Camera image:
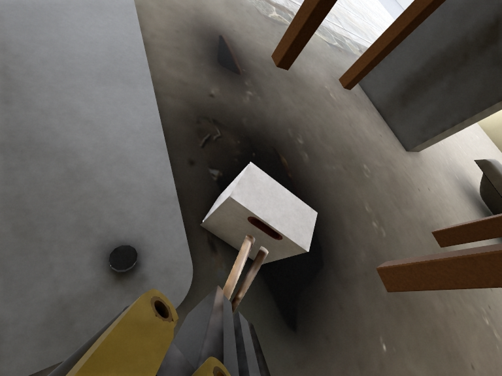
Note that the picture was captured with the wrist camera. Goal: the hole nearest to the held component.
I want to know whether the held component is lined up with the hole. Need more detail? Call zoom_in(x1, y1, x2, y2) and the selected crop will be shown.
zoom_in(200, 200, 330, 330)
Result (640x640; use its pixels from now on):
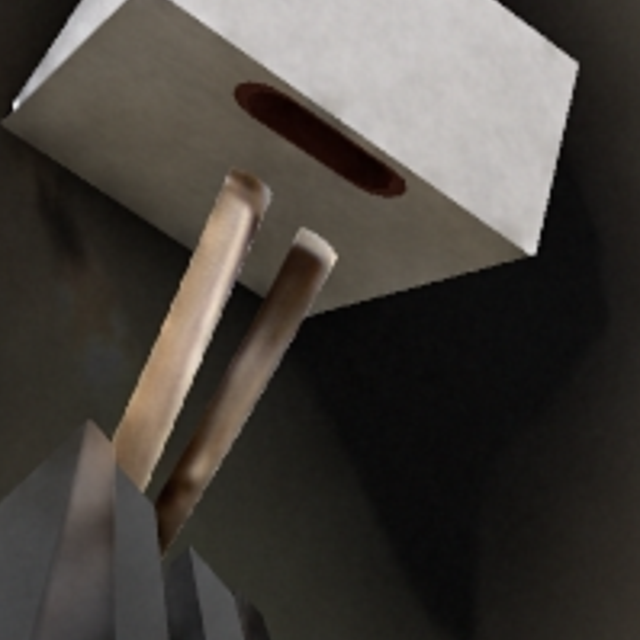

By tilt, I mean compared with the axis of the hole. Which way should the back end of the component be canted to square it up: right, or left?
It should be canted right.

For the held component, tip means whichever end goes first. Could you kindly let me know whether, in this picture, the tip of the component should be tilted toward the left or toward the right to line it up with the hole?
The tip should be tilted toward the left.

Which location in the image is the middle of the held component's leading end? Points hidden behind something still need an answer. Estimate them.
(285, 209)

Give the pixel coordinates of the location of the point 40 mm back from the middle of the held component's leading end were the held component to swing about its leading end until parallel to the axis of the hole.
(176, 472)

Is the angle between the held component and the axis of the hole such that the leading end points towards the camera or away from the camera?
away

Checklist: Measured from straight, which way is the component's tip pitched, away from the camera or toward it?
The tip is pitched 9° away from the camera.

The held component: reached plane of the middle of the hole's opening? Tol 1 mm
no

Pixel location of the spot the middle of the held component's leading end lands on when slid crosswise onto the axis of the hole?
(293, 206)

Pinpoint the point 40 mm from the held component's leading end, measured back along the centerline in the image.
(169, 451)

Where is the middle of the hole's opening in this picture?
(319, 141)

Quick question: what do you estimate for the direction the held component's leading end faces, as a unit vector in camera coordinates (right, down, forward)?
[0.39, -0.57, 0.72]

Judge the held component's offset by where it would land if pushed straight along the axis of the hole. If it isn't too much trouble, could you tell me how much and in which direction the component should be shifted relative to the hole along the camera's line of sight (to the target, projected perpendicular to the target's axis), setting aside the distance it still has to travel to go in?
2 mm toward the camera

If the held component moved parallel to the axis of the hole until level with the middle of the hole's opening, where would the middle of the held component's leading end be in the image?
(312, 144)

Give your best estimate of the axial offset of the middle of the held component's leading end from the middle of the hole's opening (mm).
12 mm

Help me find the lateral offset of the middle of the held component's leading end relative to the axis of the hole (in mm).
2 mm
